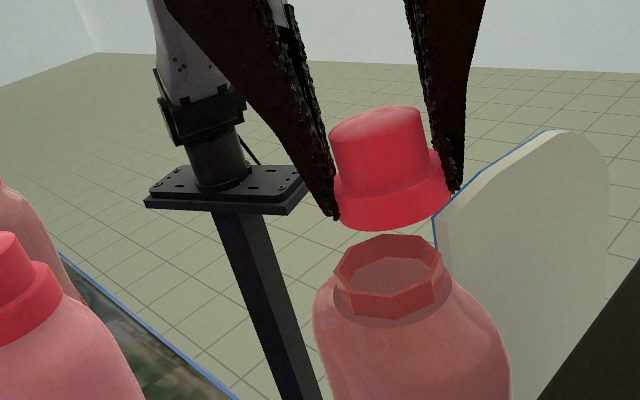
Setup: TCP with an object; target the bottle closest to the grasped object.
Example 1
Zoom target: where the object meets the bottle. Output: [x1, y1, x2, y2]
[210, 90, 520, 400]
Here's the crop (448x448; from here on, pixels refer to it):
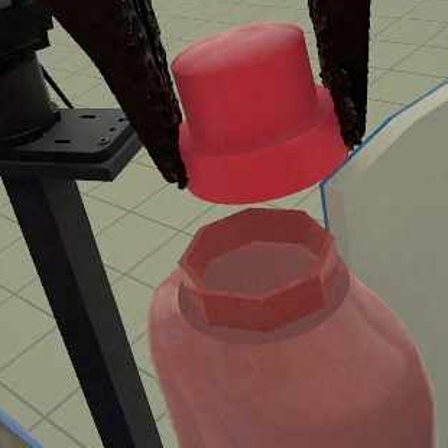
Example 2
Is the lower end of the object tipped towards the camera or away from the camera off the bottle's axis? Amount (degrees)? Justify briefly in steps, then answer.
Lower end at (265, 159)
20 mm back along its center line: (243, 76)
If it were straight, that would be at (249, 76)
The difference has a component of 2.5 px away from the camera
At about 1.95 px/mm, that's 2.5 / 1.95 = 1.3 mm
Its tail end leans asin(1.3 / 20) = 4° that way, so its lower end points towards the camera
So: Towards, 4°
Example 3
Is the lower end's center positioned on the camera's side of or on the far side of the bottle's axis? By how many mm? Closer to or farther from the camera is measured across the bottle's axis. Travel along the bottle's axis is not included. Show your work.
Lower end at (265, 159), bottle at (255, 249)
Gap along the axis ≈ 5.9 mm
Pushed straight on, it lands at (269, 182)
Its miss has a component of 62.6 px away from the camera
Scale that way ≈ 2.67 px/mm
Offset = 62.6 / 2.67 = 23.4 mm
So: Far side, 23.4 mm
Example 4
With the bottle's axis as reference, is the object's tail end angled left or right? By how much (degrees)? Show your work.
Lower end at (265, 159)
20 mm back along its center line: (243, 76)
If it were straight, that would be at (249, 76)
The difference has a component of 6.2 px left
At about 4.89 px/mm, that's 6.2 / 4.89 = 1.3 mm
Its tail end leans asin(1.3 / 20) = 4° that way, so its lower end points right
So: Left, 4°
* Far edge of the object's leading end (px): (257, 127)
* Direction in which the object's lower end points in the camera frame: [0.29, 0.87, 0.40]
